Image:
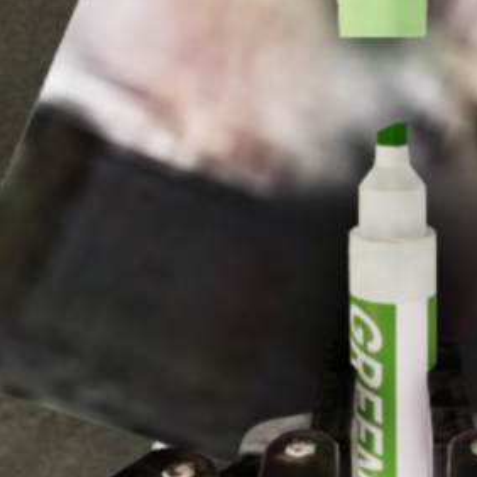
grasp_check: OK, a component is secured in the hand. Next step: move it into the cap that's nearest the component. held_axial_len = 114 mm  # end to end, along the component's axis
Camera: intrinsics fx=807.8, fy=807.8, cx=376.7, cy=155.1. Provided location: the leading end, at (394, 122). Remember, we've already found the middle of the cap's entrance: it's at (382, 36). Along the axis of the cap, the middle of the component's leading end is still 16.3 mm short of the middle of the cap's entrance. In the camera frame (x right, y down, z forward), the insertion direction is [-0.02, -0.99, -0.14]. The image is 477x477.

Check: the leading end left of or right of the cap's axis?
right

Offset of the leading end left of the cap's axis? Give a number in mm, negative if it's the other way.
-1.9

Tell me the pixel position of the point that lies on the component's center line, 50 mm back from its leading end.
(395, 369)

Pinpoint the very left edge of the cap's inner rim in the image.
(349, 37)

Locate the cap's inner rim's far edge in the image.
(383, 36)

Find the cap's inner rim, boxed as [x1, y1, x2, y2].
[349, 36, 416, 37]

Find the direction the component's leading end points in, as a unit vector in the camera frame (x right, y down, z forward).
[-0.01, -0.99, -0.15]

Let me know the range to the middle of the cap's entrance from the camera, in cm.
16.4 cm

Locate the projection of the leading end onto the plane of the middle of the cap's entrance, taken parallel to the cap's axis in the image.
(392, 36)
